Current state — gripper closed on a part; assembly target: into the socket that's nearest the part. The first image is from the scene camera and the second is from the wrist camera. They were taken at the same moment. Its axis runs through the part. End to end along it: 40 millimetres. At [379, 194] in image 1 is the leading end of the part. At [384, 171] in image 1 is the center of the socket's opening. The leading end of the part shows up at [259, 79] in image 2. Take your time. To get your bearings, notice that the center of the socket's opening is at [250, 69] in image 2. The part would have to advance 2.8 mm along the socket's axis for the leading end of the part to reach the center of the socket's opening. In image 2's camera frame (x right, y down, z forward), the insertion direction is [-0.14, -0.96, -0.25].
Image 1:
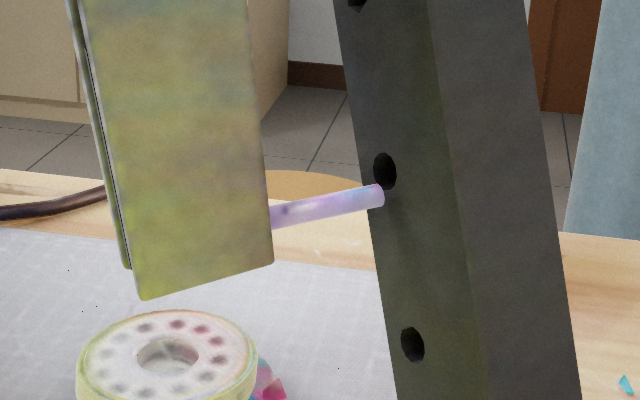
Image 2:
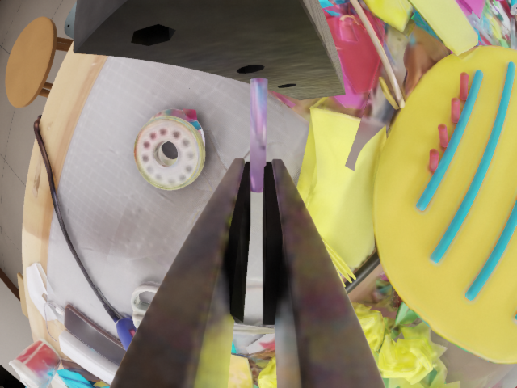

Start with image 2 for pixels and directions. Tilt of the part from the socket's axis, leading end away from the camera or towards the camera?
towards
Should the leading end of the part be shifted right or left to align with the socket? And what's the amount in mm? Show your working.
Leading end at [259, 79], socket at [250, 69]
Gap along the axis ≈ 2.8 mm
Pushed straight in, it lands at [258, 71]
Its miss has a component of 7.1 px right
Scale that way ≈ 2.98 px/mm
Offset = 7.1 / 2.98 = 2.4 mm
=> 2.4 mm left
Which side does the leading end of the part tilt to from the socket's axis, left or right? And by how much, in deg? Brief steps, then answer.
Leading end at [259, 79]
30 mm back along its center line: [257, 162]
If it were straight, that would be at [271, 163]
The difference has a component of 13.3 px left
At about 2.81 px/mm, that's 13.3 / 2.81 = 4.7 mm
Its rear end leans asin(4.7 / 30) = 9° that way, so its leading end points right
=> 9° right
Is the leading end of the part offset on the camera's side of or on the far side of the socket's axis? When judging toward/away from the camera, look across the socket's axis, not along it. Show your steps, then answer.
Image 2: leading end at [259, 79], socket at [250, 69]
Image 1: leading end at [379, 194], socket at [384, 171]
Let g be the gap along the axis, d the offset away from image 2's camera, and s the offset to the right in image 2
s ≈ 2.4 mm
In image 2 it looks 3.9 mm out along the axis: 0.96 g + 0.28 d = 3.9
In image 1 it looks 5.0 mm across the axis (down is positive): 0.89 d + 0.45 s = 5.0
Solving: g = 2.8 mm, d = 4.4 mm
=> far side
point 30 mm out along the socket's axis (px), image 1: [272, 194]
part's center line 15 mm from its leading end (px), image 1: [319, 207]
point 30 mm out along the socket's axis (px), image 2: [263, 157]
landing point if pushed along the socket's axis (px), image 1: [389, 192]
